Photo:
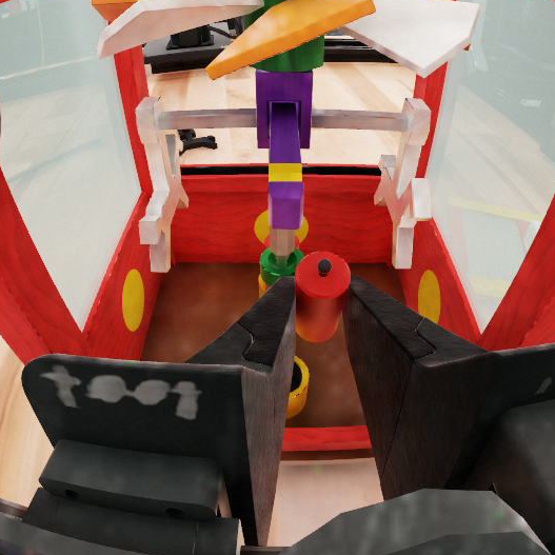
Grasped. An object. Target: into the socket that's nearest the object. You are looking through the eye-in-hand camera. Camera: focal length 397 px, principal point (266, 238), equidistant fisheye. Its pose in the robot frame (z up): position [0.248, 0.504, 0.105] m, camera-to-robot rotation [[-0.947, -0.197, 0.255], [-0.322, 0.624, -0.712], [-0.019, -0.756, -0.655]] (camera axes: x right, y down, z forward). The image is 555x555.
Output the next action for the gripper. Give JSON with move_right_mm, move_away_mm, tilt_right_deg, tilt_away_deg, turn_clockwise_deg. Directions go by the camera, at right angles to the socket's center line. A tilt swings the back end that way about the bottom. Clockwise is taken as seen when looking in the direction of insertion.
{"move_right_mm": -10.1, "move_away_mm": -6.5, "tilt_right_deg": 0, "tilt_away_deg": 14, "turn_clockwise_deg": 0}
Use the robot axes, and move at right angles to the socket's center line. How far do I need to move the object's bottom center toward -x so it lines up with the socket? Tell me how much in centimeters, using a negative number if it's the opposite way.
-0.85
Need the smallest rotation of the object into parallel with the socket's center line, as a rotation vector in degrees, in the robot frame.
[14, 3, 0]
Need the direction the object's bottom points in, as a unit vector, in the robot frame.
[0.05, -0.24, -0.97]
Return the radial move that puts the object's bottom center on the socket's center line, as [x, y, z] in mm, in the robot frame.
[8.5, 8.5, 0.0]
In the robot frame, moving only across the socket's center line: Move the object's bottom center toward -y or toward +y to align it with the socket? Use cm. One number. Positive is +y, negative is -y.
0.85
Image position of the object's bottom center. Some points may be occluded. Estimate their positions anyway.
(315, 322)
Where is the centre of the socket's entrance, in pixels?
(281, 375)
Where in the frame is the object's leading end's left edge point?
(293, 321)
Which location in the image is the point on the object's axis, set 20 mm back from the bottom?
(320, 294)
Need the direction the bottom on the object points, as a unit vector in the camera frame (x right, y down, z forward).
[0.04, 0.57, 0.82]
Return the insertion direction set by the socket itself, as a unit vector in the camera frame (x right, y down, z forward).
[0.02, 0.76, 0.65]
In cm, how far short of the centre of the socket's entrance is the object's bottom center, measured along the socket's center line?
2.43 cm
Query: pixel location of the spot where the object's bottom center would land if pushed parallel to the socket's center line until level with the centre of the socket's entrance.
(310, 362)
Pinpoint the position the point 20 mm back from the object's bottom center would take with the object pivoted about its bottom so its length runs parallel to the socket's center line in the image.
(320, 280)
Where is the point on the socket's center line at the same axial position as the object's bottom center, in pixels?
(282, 337)
